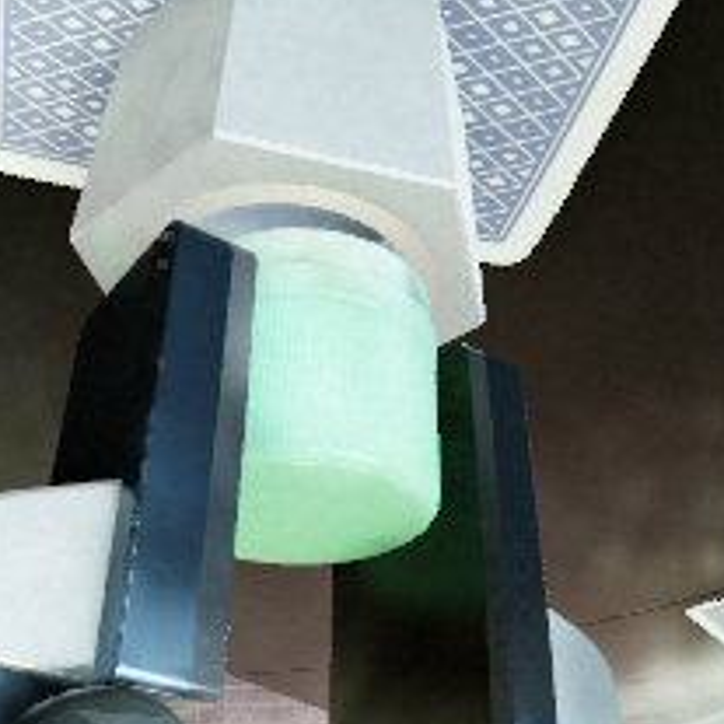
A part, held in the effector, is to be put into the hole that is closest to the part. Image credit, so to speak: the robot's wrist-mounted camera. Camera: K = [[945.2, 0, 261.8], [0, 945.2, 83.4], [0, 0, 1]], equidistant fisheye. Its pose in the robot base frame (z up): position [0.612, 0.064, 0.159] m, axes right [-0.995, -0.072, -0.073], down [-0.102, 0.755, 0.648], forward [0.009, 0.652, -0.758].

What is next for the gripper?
Move the part 1.9 mm to the left and 3.2 mm further from the camera. Then slide it straight in.
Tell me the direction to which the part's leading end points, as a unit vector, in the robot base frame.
[0.01, 0.00, -1.00]
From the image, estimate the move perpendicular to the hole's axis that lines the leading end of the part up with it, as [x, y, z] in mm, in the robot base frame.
[1.7, 3.3, 0.0]
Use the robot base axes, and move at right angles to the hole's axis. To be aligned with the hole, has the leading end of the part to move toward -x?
no
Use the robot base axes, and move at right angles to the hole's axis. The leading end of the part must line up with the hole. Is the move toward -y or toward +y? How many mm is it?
+y, 3.3 mm
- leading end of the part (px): (300, 308)
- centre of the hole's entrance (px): (283, 288)
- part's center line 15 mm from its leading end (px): (294, 443)
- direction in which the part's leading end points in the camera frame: [0.06, -0.65, 0.76]
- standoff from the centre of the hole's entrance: 4.7 mm
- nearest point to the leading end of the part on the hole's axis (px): (280, 325)
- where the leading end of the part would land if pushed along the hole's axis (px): (303, 271)
